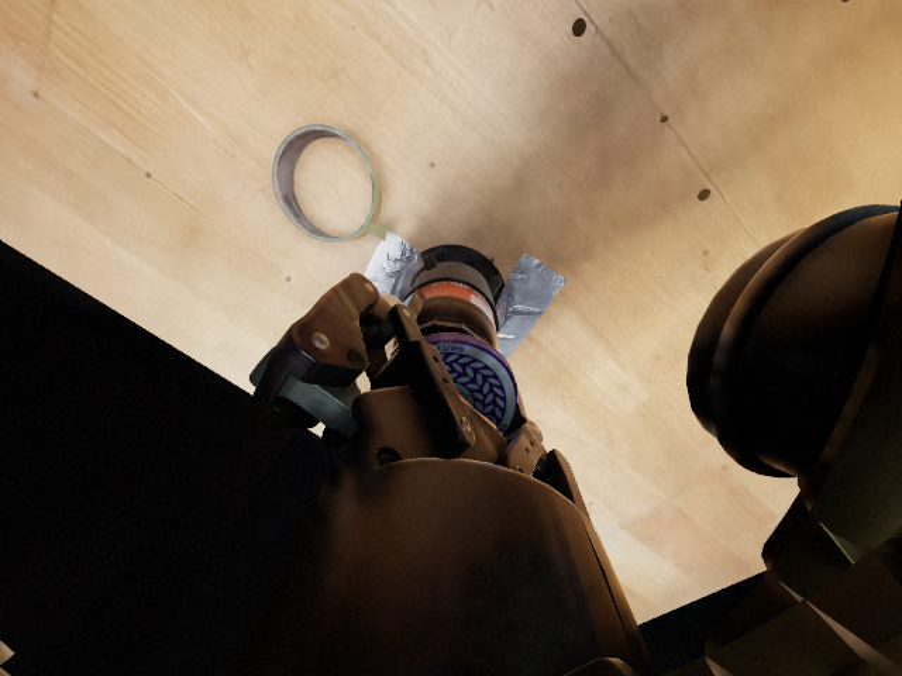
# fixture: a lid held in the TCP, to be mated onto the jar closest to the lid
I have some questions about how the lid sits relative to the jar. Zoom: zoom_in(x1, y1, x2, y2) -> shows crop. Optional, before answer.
zoom_in(330, 270, 550, 490)
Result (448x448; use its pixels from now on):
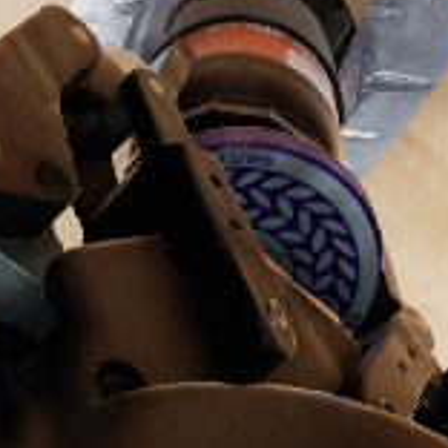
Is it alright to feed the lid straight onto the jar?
Not yet. Tilt the lid's tail end 3.5° to the left and 3.3° away from the viewer, pivoting on its leading end. Move the lid 4.6 mm to the left and 3.0 mm away from the viewer. Then slide it straight on.
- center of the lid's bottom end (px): (240, 257)
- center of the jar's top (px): (227, 210)
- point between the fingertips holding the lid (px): (259, 147)
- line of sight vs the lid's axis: 32.1°
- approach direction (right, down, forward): [0.03, -0.41, 0.91]
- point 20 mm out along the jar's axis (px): (222, 251)
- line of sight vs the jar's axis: 31.1°
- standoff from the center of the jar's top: 25.7 mm
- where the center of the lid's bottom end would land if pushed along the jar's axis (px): (244, 202)
